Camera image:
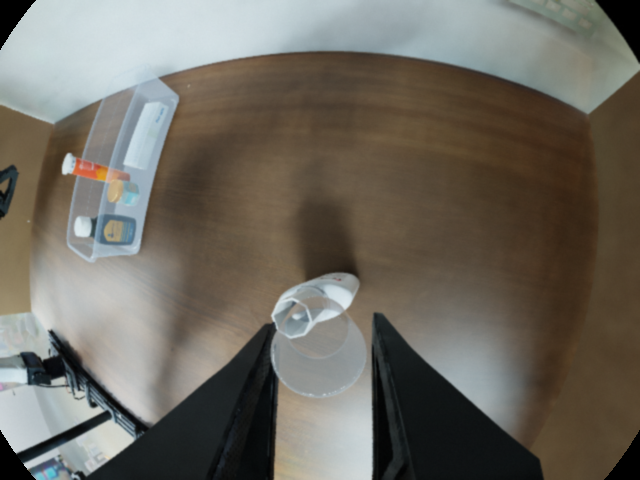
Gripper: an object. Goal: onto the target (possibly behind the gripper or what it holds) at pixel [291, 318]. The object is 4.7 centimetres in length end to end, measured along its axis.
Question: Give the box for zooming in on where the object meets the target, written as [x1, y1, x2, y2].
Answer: [180, 210, 380, 410]
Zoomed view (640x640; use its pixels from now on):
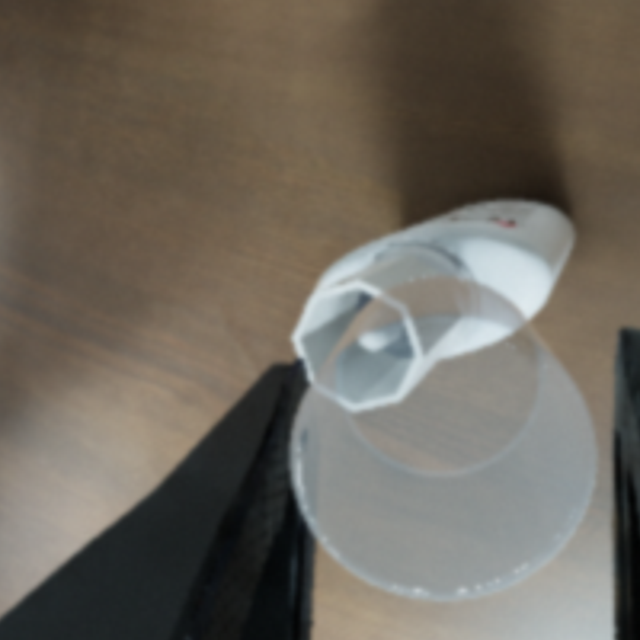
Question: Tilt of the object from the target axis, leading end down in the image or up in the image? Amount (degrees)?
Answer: Down, 6 degrees
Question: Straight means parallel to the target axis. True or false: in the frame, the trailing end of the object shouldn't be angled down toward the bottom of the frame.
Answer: False
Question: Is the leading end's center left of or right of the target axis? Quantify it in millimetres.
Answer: Right, 22.4 mm
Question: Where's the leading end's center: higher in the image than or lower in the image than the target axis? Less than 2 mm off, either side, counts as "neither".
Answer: Higher
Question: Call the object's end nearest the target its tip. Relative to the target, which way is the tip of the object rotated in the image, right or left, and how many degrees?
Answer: Left, 14 degrees
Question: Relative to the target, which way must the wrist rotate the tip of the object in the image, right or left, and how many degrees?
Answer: Right, 14 degrees
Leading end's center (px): (440, 378)
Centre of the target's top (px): (356, 347)
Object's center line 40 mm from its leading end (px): (442, 450)
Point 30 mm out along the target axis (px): (292, 393)
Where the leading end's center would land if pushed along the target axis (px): (474, 337)
